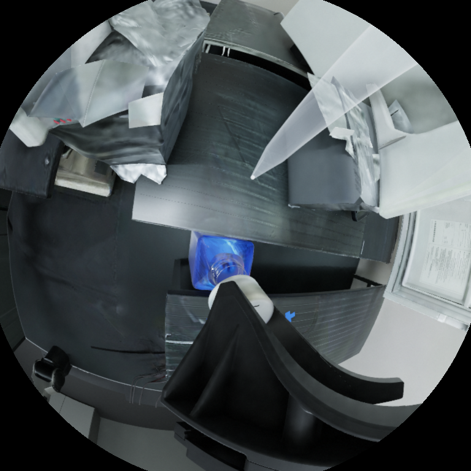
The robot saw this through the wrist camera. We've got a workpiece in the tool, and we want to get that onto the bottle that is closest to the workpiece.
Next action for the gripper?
Swing the workpiece's tail end 6 deg left and 13 deg up in the image, pivoting on its leading end. Shift the workpiece 11.6 mm right and 5.8 mm down in the image. Then slide it straight on.
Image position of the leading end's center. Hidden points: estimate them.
x=234, y=296
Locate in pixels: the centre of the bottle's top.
x=232, y=280
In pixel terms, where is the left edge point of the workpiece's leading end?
x=208, y=302
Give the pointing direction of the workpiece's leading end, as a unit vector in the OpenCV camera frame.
[-0.38, -0.35, 0.85]
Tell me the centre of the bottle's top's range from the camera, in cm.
17.7 cm
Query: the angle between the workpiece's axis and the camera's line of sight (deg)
47
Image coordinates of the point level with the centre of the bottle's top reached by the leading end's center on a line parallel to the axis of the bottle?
x=221, y=276
